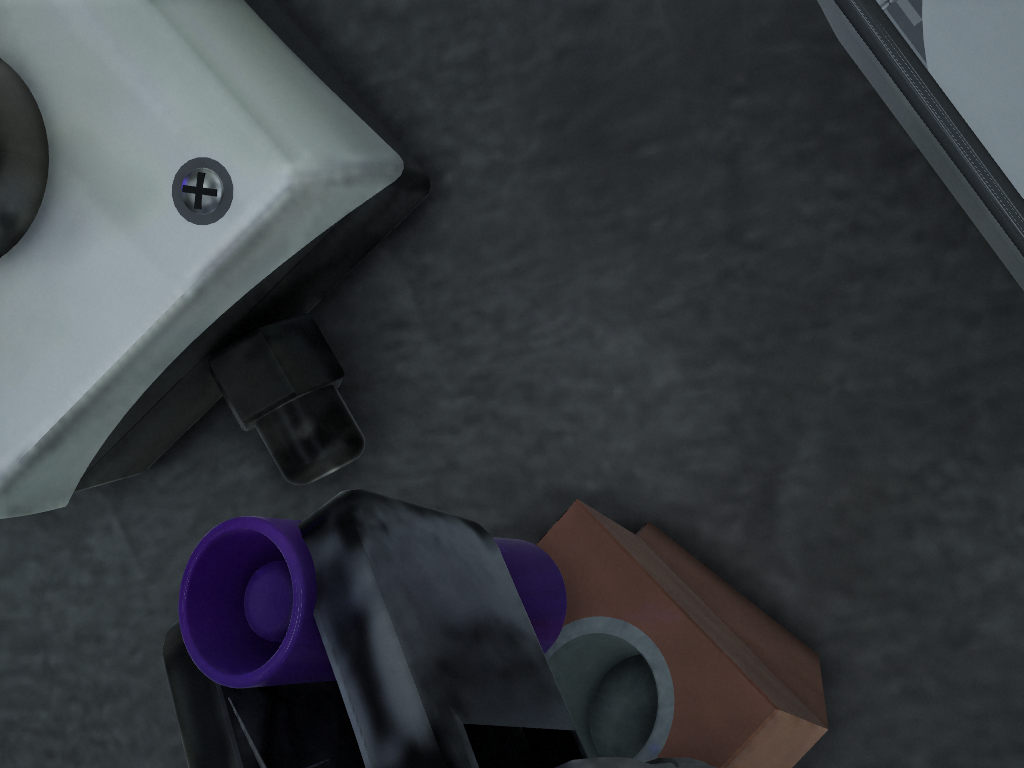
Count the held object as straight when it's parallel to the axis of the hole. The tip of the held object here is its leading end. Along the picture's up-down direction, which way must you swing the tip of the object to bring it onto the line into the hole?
Downward
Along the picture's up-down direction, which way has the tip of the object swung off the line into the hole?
Upward
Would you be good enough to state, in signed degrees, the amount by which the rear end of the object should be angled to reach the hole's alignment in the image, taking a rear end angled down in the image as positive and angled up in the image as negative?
-11°
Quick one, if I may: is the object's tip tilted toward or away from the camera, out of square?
Away
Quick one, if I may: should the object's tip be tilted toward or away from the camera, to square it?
Toward
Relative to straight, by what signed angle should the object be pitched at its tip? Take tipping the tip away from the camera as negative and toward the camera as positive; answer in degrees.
+2°
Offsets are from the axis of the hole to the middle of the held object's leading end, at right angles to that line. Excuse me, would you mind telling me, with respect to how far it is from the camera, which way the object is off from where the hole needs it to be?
Too far from the camera
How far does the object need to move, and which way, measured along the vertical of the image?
8 mm toward the bottom
